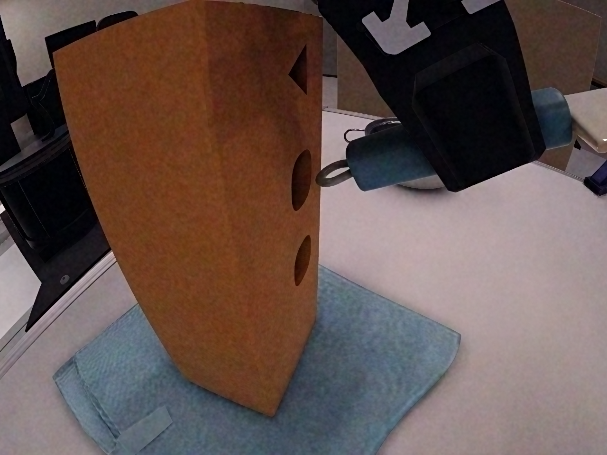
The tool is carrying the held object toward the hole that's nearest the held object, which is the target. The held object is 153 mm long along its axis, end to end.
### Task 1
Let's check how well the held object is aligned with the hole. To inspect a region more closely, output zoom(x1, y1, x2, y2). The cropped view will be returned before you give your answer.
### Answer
zoom(250, 80, 430, 260)
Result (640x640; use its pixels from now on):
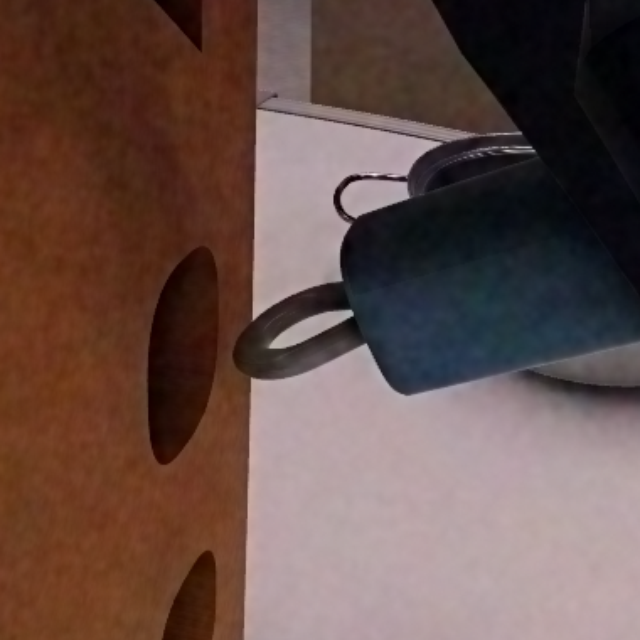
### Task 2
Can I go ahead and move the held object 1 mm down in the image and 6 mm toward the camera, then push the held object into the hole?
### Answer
Not yet. Swing the held object's rear end 22.2° down in the image and 13.9° away from the camera, pivoting on its leading end. Then make that move, and slide it straight in.
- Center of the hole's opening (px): (185, 354)
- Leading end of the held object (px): (237, 347)
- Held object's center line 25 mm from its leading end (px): (529, 267)
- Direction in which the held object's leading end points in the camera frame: [-0.83, 0.17, 0.52]
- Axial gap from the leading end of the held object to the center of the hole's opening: 2 mm
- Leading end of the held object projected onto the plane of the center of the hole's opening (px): (211, 343)
